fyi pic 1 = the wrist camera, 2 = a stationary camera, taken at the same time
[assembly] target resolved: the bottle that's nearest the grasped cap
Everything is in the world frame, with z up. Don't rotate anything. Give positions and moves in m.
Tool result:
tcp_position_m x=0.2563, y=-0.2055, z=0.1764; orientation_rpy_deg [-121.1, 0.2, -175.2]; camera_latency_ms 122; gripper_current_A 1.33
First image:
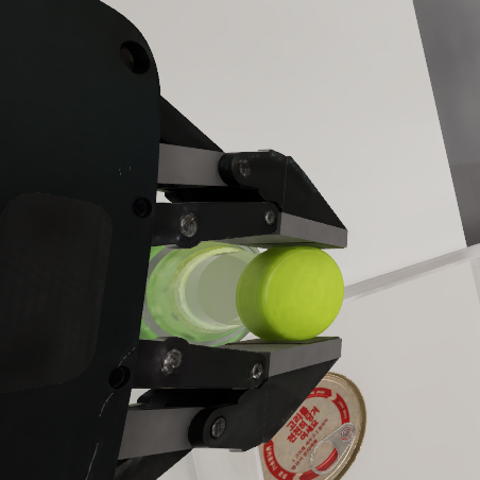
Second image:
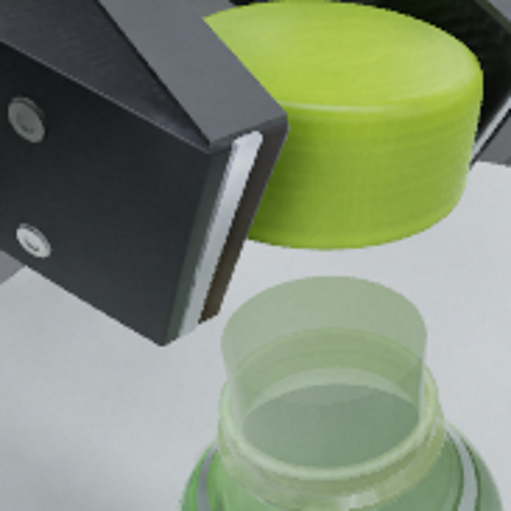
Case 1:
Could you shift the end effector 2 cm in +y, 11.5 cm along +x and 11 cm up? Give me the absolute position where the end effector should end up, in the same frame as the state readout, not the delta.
x=0.3713, y=-0.1855, z=0.2864

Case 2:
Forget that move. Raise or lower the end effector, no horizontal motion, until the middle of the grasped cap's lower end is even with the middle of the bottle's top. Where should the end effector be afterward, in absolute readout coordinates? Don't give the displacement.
x=0.2563, y=-0.2055, z=0.1517
